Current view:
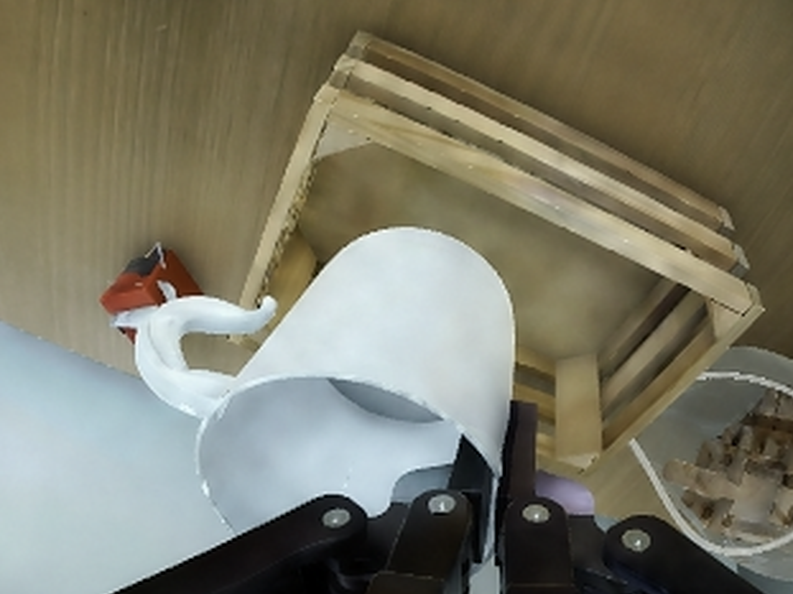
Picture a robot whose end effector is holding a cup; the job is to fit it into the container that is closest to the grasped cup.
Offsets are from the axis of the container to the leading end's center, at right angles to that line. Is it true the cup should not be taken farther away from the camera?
No
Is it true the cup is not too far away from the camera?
Yes
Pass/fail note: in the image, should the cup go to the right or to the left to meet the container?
To the right
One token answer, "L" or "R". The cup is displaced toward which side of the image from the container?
L
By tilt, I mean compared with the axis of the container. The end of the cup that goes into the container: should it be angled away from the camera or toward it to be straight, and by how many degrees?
Toward the camera, 13°
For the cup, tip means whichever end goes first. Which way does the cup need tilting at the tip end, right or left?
Left
